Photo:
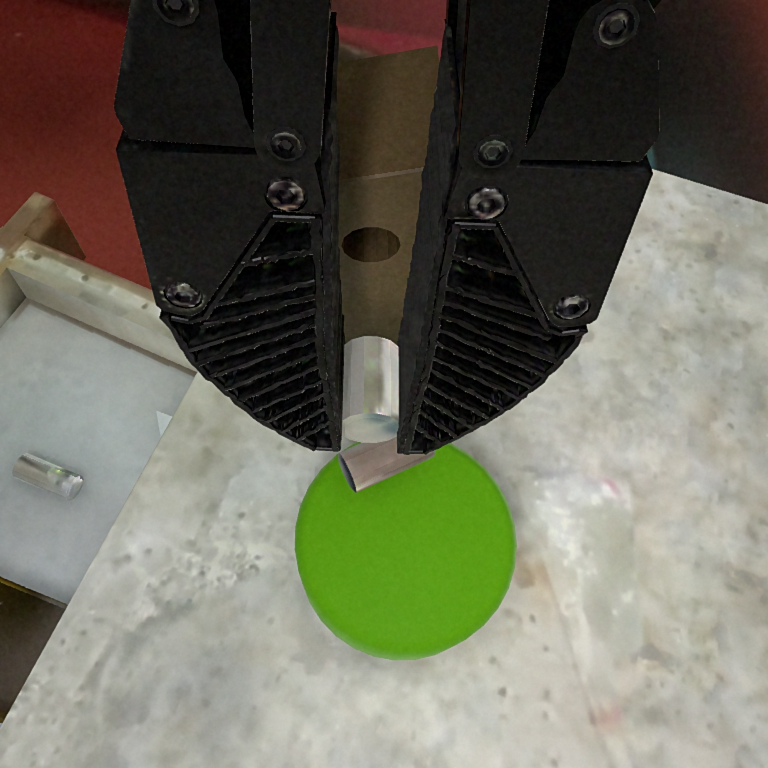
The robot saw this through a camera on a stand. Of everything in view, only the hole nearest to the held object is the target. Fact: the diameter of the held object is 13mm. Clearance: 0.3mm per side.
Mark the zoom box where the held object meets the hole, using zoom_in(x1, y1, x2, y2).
zoom_in(150, 140, 520, 510)
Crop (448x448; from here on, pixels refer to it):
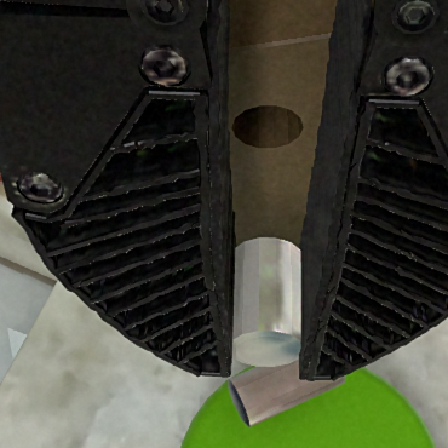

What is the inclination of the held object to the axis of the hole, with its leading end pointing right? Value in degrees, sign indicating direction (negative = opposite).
1.5

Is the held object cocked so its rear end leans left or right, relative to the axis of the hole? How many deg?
left, 1.5°

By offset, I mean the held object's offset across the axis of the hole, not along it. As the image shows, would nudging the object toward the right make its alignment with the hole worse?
No

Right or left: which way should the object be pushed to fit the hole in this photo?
It should be pushed to the right.

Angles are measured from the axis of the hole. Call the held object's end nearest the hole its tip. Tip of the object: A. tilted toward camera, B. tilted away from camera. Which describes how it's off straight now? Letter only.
B

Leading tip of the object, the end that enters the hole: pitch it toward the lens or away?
Toward the lens

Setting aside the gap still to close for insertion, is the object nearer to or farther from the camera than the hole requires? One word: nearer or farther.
farther

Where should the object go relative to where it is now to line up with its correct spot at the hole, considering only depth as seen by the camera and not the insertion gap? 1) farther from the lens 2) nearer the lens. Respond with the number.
2

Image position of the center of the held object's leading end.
(266, 256)

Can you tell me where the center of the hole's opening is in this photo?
(267, 127)

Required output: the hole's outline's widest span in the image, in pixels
71 px

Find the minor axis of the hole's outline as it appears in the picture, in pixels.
42 px

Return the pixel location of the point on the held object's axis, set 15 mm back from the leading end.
(266, 329)

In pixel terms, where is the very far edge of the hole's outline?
(268, 148)

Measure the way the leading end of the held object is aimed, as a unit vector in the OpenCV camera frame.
[0.00, -0.85, 0.53]

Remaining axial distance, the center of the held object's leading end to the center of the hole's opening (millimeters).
26 mm

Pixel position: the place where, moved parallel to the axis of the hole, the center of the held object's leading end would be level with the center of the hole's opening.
(264, 135)
